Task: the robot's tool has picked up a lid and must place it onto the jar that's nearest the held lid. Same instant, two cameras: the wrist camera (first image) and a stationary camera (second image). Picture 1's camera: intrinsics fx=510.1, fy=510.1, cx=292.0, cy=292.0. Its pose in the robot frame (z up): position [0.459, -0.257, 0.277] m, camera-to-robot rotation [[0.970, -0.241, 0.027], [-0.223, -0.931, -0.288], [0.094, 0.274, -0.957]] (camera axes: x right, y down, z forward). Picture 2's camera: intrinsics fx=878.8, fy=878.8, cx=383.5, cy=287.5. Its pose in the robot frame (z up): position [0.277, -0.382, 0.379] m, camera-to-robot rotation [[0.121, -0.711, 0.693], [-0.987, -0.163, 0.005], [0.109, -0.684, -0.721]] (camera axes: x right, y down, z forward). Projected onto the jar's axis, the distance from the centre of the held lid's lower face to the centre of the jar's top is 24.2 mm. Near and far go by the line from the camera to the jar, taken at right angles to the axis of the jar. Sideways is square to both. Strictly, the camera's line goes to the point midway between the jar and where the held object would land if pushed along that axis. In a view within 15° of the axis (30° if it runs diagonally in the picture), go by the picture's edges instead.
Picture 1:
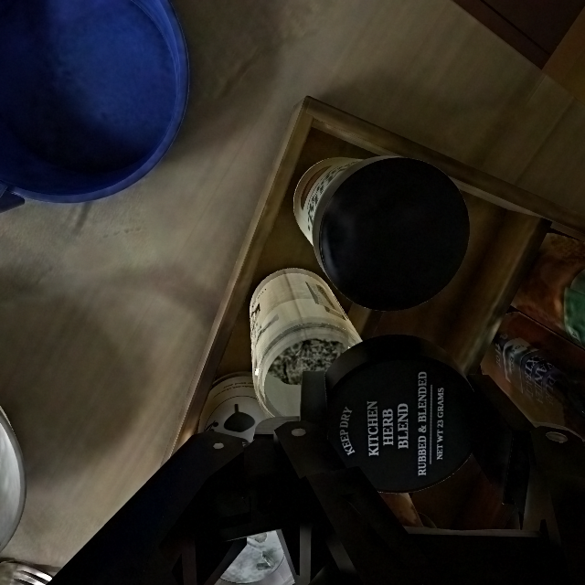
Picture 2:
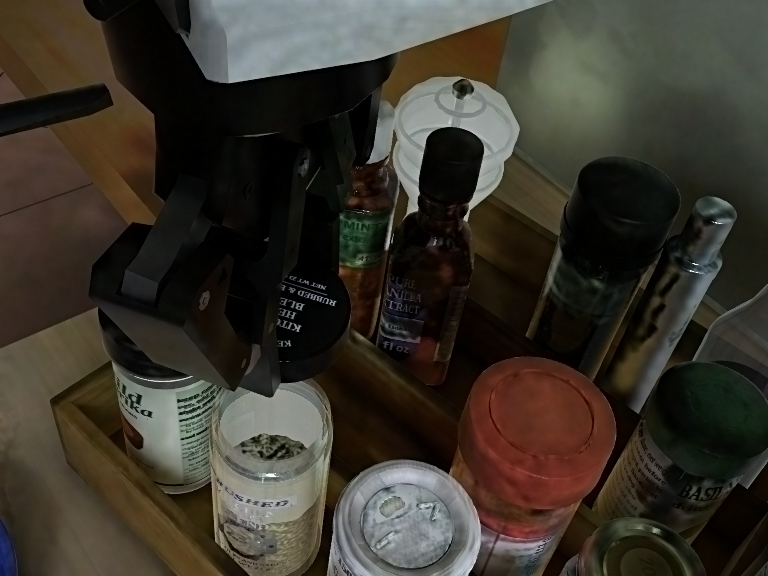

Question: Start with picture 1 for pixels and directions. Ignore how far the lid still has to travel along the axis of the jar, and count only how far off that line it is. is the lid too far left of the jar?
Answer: no
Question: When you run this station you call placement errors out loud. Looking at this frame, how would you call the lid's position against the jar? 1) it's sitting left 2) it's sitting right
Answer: 2
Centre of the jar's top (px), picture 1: (317, 389)
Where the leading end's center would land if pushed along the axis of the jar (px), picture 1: (373, 371)
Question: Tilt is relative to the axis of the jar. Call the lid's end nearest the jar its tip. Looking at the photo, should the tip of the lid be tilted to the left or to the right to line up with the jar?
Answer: To the left.
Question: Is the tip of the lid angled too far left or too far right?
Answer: Too far right
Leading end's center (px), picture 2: (282, 325)
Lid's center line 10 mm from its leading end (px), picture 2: (283, 310)
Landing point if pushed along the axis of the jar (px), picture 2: (281, 366)
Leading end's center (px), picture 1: (392, 403)
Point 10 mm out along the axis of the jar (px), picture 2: (272, 396)
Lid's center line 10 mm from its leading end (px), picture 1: (397, 420)
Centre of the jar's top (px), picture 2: (272, 412)
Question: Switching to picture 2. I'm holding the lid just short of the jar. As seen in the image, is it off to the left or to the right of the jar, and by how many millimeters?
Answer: To the right, 3 mm
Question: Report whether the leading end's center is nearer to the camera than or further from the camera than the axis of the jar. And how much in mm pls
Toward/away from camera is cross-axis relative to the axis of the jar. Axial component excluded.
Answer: 22 mm further
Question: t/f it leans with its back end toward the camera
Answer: true
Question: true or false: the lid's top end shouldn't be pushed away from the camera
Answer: false
